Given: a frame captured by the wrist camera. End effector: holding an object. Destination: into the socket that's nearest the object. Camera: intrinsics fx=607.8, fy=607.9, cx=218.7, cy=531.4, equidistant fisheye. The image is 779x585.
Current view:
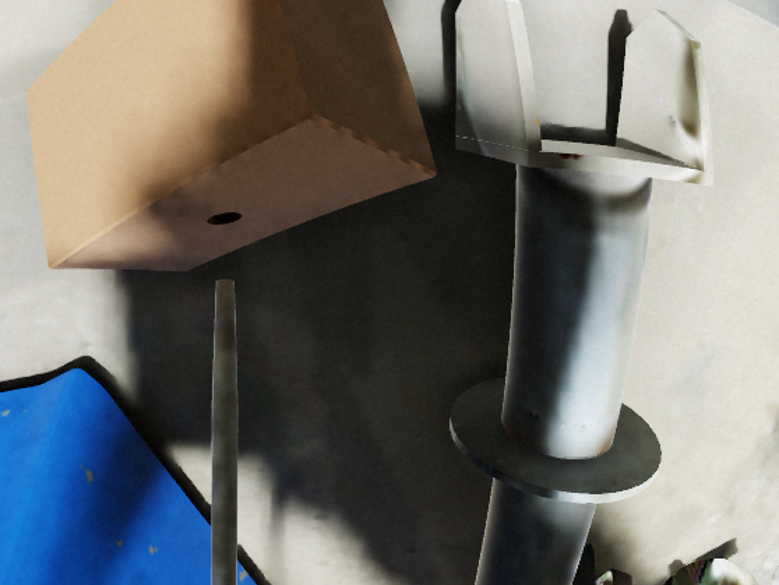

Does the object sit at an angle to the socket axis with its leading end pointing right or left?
Right
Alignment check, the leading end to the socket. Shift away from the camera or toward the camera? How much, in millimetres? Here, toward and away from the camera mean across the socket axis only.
Away, 0.5 mm
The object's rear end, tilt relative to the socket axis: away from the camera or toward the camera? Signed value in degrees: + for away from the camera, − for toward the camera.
-5
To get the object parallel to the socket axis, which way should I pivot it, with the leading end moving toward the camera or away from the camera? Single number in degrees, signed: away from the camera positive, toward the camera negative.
-5
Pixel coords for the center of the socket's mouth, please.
(224, 218)
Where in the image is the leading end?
(225, 281)
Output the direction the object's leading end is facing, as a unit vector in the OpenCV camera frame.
[0.00, -0.99, -0.11]
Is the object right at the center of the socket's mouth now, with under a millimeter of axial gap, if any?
No
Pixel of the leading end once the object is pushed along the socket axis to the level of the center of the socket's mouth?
(213, 219)
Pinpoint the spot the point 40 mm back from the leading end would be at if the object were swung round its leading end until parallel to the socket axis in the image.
(266, 517)
